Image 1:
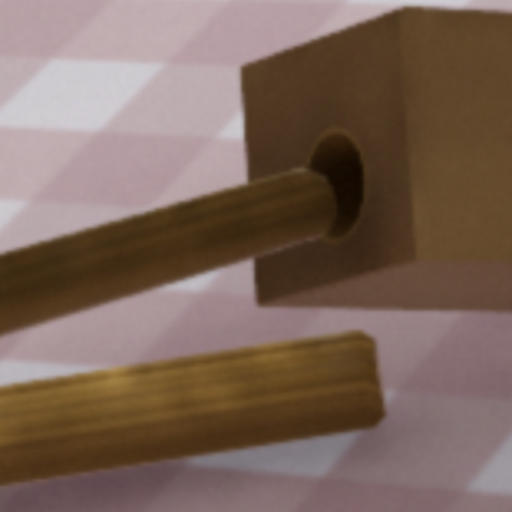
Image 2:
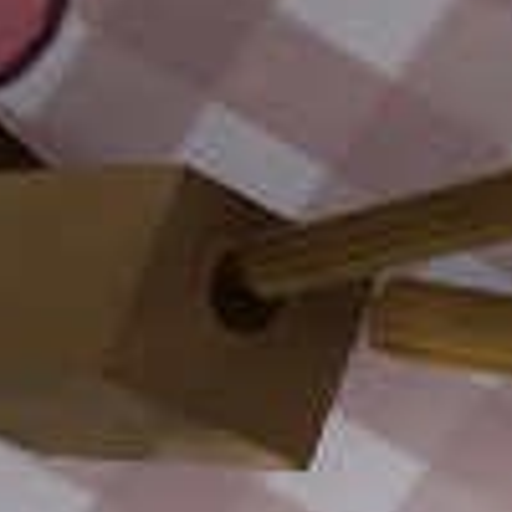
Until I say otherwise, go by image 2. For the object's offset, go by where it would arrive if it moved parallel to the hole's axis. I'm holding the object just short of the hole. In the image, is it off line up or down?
up

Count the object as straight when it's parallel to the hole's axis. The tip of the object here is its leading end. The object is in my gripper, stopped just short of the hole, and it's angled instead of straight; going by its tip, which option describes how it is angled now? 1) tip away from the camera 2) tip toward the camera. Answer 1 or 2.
2

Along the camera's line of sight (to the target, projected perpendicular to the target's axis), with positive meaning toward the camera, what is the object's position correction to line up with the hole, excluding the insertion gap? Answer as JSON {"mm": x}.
{"mm": -0.8}

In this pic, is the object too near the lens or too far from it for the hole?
Too near

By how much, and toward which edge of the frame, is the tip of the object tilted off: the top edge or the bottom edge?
10.8° toward the bottom edge

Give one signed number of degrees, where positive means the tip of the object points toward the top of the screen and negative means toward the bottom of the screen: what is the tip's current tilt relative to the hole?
-10.8

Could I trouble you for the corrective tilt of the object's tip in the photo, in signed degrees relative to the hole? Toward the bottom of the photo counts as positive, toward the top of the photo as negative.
-10.8°
